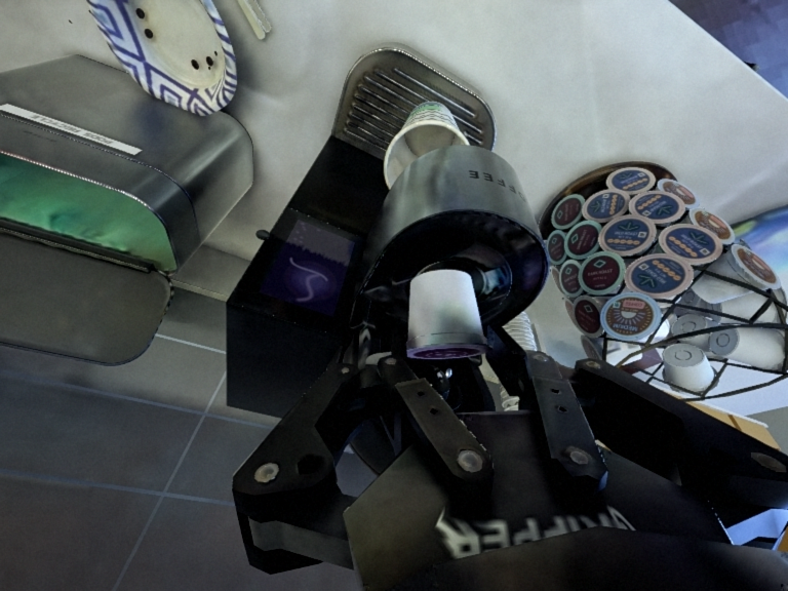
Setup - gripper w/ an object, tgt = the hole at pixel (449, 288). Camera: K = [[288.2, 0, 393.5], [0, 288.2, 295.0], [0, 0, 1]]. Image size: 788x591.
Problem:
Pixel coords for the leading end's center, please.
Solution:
(440, 281)
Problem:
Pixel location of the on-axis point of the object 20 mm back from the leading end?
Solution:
(442, 312)
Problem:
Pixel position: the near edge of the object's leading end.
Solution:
(440, 268)
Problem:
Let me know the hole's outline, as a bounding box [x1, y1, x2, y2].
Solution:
[412, 260, 488, 312]
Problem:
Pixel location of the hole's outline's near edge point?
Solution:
(449, 260)
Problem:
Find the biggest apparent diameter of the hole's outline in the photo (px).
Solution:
77
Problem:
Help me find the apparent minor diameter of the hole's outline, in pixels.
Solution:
51
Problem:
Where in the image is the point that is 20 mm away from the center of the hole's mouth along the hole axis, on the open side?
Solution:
(450, 310)
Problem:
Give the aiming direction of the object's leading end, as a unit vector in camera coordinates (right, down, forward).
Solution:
[-0.03, -0.94, 0.34]
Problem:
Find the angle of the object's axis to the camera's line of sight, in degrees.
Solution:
68
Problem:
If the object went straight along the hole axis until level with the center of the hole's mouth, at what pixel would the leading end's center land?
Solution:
(439, 261)
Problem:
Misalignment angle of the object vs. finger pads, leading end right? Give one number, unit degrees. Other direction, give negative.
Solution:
-1
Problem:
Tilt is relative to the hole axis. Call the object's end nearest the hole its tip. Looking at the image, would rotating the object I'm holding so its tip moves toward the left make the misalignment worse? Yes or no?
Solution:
Yes
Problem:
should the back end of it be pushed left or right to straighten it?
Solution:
left
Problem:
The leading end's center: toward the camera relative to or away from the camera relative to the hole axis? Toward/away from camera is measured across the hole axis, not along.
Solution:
toward
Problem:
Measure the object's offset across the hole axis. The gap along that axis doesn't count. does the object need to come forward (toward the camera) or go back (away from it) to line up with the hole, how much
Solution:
back, 27.0 mm
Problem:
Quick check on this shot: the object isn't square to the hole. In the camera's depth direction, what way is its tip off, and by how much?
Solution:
Toward the camera, 22°
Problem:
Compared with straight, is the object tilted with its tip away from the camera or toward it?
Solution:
It's tilted with its tip toward the camera.
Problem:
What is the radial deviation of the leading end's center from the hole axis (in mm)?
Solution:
27.7
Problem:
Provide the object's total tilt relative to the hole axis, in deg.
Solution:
23
